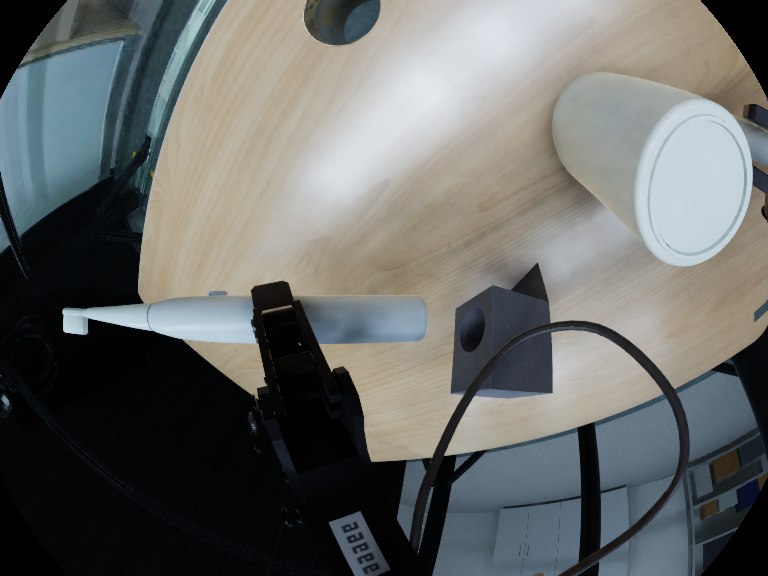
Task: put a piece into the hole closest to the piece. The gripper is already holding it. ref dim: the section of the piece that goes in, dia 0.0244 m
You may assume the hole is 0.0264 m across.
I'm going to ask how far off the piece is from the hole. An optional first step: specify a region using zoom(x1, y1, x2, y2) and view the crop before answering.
zoom(280, 200, 520, 440)
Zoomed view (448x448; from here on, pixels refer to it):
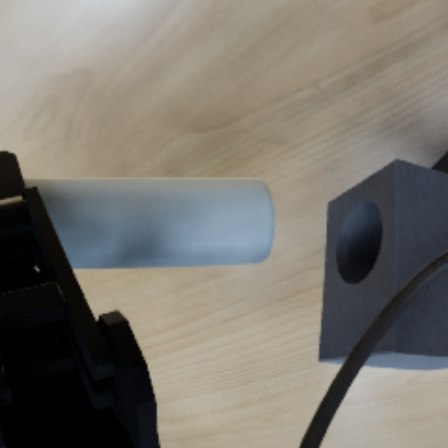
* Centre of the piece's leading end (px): (261, 220)
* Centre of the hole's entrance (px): (358, 241)
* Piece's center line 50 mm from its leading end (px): (81, 223)
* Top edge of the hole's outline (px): (366, 199)
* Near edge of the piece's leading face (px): (276, 223)
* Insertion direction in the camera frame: [0.95, 0.23, 0.21]
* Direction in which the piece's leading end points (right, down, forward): [0.98, 0.00, 0.22]
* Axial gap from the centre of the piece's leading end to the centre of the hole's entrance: 33 mm
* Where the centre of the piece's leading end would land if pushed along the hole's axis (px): (360, 241)

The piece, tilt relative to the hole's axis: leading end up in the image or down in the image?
Up

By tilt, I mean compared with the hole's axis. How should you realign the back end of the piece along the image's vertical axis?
Tilt it up
